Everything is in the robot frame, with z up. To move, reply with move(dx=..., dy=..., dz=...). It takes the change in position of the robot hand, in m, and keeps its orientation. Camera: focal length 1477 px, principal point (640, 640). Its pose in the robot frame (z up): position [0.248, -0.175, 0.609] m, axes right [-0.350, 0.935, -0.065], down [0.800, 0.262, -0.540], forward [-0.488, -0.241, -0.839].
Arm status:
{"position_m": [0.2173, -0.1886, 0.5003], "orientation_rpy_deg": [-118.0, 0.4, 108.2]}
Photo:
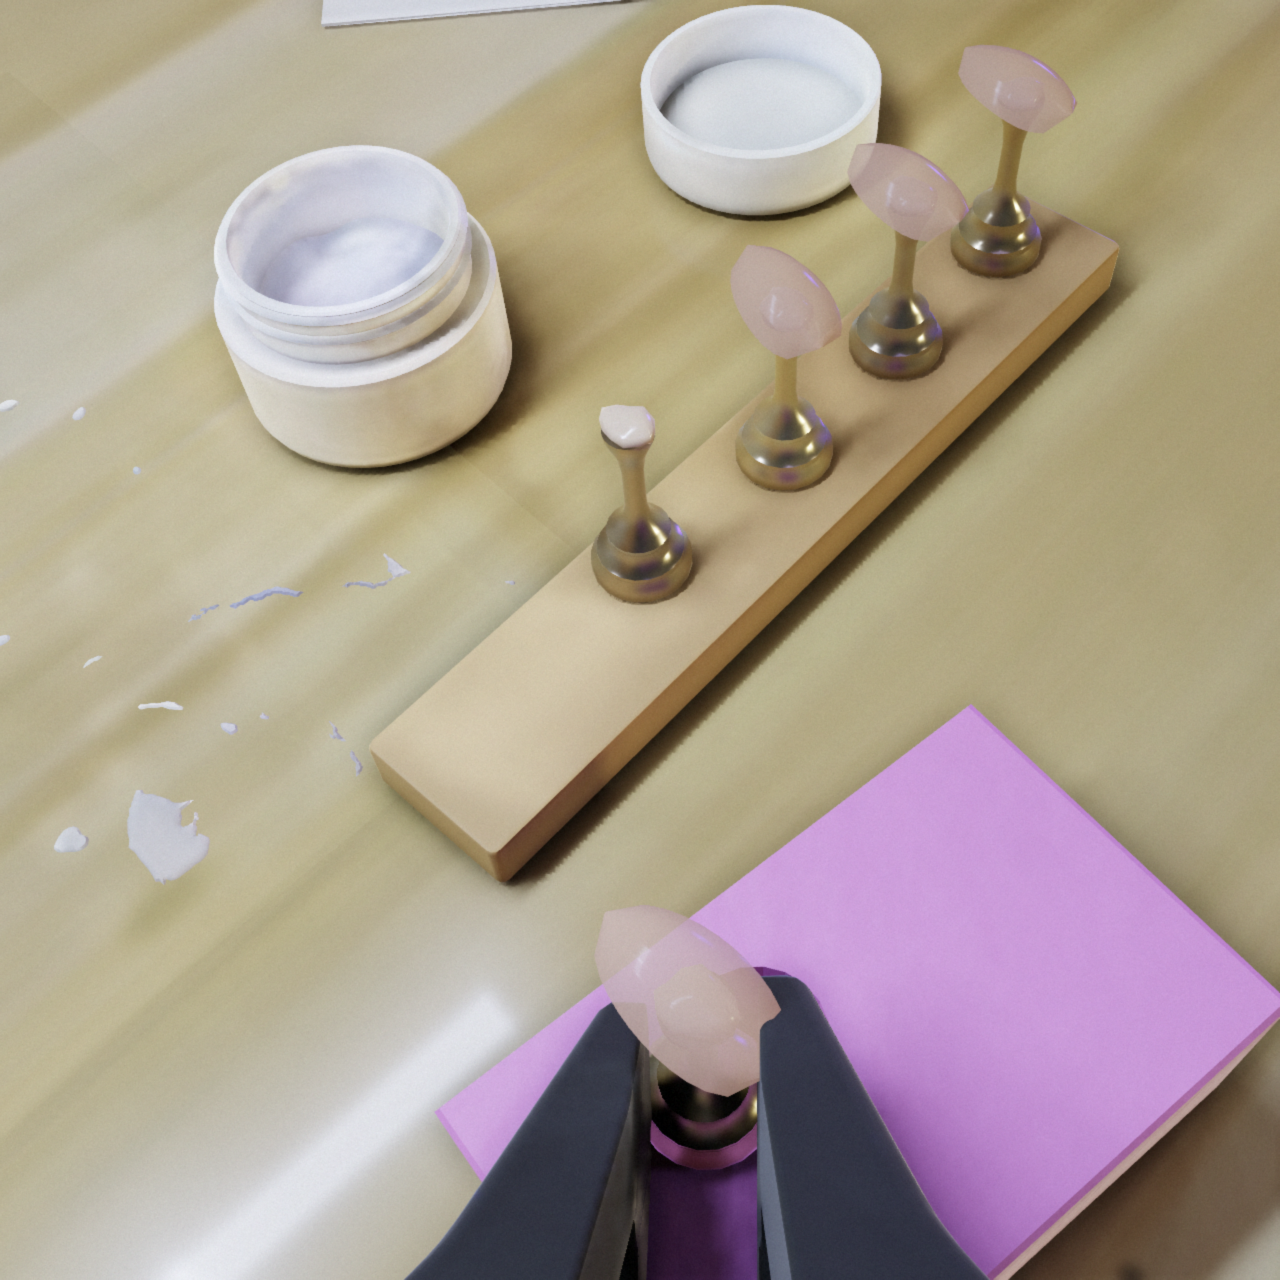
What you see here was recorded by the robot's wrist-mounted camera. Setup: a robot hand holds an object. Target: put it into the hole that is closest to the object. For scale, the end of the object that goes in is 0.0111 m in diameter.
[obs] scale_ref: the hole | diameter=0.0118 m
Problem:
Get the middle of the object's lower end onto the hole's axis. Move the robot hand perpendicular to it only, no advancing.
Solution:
move(dx=-0.0060, dy=0.0023, dz=0.0000)
